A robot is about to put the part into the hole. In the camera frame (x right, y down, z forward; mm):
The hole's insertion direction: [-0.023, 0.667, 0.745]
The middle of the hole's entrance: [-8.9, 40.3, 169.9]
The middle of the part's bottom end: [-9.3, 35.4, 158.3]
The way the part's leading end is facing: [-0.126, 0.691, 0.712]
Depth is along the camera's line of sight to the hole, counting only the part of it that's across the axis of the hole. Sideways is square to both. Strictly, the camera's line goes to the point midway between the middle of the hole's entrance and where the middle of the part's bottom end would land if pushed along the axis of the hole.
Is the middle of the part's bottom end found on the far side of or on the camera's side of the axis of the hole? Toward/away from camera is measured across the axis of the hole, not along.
Camera's side
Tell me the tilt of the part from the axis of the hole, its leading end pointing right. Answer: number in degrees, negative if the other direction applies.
-6
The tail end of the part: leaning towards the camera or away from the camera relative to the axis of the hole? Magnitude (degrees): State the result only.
Away, 2°
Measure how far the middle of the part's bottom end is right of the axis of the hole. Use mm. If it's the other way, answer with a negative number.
-1.0
